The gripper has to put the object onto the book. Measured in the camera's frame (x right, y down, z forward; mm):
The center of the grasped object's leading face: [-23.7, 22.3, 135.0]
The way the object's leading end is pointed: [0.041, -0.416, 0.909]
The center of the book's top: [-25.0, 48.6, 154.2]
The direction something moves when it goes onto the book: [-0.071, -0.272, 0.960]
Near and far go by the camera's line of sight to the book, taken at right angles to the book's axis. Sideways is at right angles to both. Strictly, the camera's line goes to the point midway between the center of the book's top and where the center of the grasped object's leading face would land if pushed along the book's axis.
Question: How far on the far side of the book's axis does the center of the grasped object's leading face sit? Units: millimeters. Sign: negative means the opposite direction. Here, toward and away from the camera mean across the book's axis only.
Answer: -30

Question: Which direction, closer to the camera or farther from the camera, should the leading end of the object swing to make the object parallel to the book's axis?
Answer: Farther

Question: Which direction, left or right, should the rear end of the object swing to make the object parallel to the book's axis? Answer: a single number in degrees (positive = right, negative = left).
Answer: +4.4

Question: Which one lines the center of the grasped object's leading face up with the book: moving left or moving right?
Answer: Right
